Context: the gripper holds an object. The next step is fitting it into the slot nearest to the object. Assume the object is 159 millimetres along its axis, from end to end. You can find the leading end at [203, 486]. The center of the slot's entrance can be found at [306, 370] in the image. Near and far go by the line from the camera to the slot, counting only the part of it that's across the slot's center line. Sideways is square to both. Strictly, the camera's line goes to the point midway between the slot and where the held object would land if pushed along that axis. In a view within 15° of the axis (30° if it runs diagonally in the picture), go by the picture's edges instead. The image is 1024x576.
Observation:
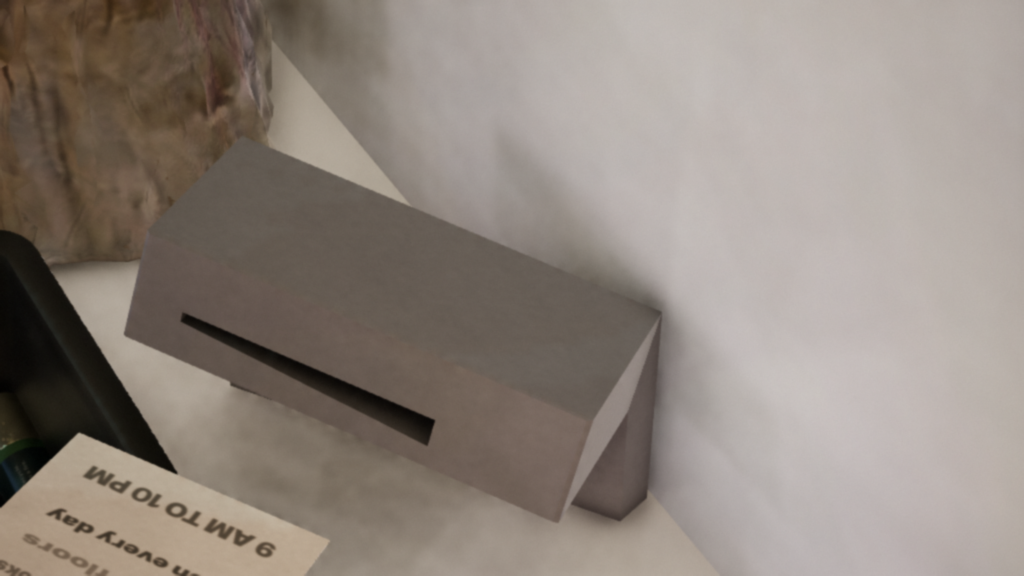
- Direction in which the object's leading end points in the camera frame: [0.30, -0.37, 0.88]
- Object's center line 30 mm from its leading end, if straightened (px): [133, 570]
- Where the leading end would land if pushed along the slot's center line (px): [316, 351]

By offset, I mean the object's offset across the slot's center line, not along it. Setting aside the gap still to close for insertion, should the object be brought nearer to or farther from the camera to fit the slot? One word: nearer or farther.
farther

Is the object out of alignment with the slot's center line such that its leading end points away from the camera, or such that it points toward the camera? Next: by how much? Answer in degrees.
Away, 5°

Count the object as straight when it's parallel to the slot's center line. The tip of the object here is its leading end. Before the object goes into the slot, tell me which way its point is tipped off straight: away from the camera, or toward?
Away
